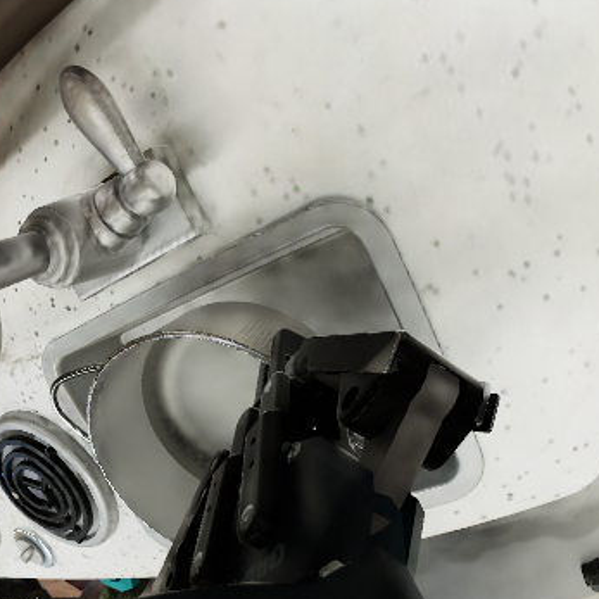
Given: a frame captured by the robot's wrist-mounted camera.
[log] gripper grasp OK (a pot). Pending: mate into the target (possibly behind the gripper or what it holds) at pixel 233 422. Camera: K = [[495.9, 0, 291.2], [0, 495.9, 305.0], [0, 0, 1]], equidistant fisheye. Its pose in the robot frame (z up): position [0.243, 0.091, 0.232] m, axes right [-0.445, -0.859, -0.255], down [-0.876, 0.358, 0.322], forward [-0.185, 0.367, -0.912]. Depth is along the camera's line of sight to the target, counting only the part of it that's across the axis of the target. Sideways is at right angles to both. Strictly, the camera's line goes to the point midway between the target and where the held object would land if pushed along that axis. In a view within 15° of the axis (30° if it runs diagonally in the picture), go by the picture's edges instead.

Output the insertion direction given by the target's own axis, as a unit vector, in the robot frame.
[0.00, 0.00, -1.00]

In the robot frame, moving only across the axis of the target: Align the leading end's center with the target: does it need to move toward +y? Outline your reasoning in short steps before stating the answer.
Move to the right ≈ -1.2 mm, along [-0.85, -0.53, 0.00]
Move further from the camera ≈ 27.7 mm, along [-0.53, 0.85, 0.00]
y: -1.2 × -0.53 + 27.7 × 0.85 = 24.2 mm
Answer: Yes

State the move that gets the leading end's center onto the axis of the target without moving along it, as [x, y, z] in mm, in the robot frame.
[-13.6, 24.2, 0.0]

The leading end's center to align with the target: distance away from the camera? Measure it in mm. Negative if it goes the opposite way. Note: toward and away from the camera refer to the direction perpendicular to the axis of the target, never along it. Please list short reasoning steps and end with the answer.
Leading end at (251, 399), target at (233, 422)
Gap along the axis ≈ 8.9 mm
Pushed straight in, it lands at (256, 391)
Its miss has a component of 38.4 px nearer to the camera
Scale that way ≈ 1.38 px/mm
Offset = 38.4 / 1.38 = 27.8 mm
Answer: 27.8

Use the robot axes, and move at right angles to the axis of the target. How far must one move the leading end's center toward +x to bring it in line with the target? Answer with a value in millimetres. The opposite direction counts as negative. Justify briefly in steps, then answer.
Move to the right ≈ -1.2 mm, along [-0.85, -0.53, 0.00]
Move further from the camera ≈ 27.7 mm, along [-0.53, 0.85, 0.00]
x: -1.2 × -0.85 + 27.7 × -0.53 = -13.7 mm
Answer: -13.7
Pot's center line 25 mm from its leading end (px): (235, 423)
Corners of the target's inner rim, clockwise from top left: (48, 362), (350, 215), (465, 478), (166, 540)
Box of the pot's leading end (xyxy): [165, 308, 346, 475]
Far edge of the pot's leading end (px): (212, 456)
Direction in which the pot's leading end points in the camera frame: [0.25, -0.33, 0.91]
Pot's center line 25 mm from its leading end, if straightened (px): (235, 423)
